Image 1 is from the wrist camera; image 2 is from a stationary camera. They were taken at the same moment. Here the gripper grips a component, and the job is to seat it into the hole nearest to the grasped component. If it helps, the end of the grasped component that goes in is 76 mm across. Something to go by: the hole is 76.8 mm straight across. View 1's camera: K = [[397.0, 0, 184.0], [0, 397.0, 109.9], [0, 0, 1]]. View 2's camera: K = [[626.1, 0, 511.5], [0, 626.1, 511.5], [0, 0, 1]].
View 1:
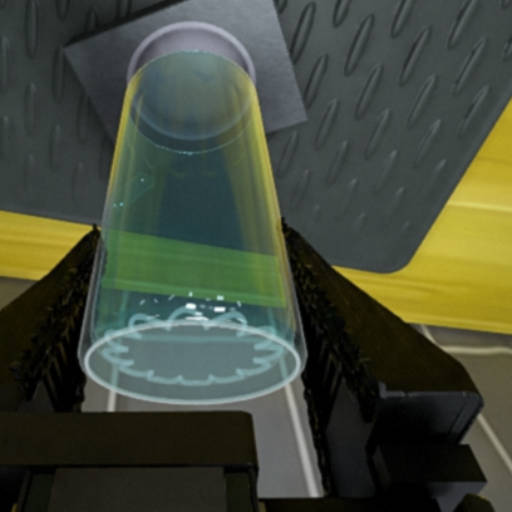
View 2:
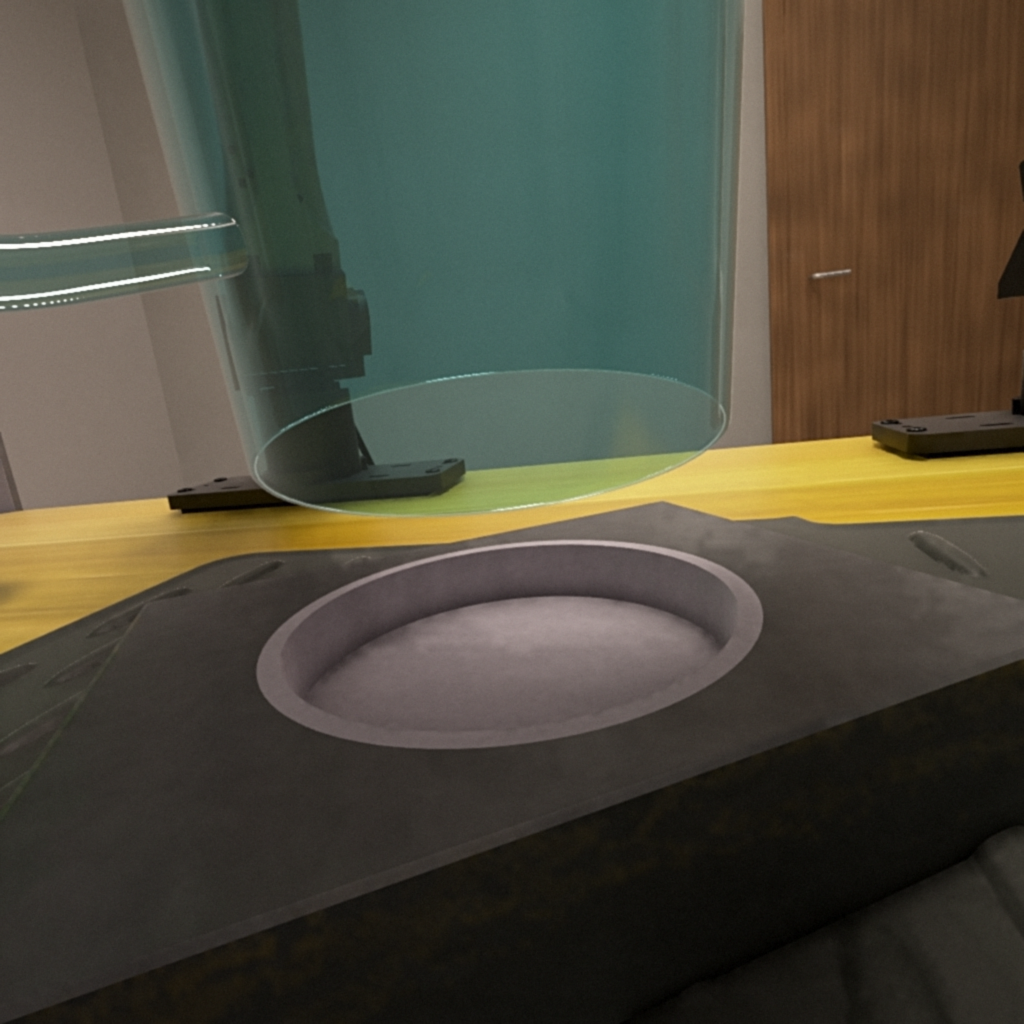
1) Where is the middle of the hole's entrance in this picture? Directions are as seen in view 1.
(190, 85)
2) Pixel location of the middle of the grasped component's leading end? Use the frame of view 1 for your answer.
(190, 106)
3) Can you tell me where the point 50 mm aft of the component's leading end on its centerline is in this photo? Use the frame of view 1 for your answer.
(191, 171)
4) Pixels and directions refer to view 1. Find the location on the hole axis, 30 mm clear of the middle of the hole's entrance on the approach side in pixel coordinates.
(189, 105)
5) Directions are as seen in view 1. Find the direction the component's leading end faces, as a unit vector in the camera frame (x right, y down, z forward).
[0.01, -0.63, 0.78]
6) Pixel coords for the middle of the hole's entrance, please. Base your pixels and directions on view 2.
(507, 607)
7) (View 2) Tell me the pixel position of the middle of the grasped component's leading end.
(489, 421)
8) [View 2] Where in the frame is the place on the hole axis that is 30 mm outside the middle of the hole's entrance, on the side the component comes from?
(487, 438)
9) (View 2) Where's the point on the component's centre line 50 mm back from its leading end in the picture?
(448, 59)
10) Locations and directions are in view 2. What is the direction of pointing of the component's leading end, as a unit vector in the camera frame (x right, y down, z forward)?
[0.09, 0.91, 0.41]
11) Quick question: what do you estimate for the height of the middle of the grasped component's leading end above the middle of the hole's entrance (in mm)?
32.7 mm
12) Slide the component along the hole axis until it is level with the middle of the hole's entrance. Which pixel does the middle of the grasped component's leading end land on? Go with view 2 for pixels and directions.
(511, 605)
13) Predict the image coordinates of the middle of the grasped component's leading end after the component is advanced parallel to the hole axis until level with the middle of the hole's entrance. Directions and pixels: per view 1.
(191, 84)
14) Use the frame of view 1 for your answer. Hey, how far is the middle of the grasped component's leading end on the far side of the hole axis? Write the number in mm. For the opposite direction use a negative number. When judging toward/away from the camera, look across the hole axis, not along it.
-0.7
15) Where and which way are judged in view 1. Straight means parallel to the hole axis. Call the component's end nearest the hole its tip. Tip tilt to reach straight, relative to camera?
12° away from the camera.
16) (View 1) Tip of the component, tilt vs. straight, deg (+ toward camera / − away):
12°
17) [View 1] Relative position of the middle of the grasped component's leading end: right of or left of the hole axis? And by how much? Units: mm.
Right, 0.6 mm
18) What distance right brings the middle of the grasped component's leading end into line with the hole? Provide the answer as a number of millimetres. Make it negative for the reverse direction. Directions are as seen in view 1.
-0.6
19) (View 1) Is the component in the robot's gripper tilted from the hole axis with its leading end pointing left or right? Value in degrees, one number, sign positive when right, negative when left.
-2
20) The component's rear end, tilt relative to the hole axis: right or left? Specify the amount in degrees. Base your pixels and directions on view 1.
Right, 2 deg
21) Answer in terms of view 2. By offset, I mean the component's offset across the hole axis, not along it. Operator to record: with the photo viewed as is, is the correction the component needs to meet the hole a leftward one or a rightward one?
Leftward
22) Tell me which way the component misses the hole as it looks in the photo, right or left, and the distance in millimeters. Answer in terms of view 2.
Right, 0.7 millimeters
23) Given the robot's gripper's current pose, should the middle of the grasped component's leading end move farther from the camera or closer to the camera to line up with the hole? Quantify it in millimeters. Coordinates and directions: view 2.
Closer, 0.7 mm
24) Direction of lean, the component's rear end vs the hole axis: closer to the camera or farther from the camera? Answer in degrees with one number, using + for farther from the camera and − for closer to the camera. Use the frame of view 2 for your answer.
-12
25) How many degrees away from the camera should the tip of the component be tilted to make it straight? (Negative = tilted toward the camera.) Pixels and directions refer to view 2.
-12°
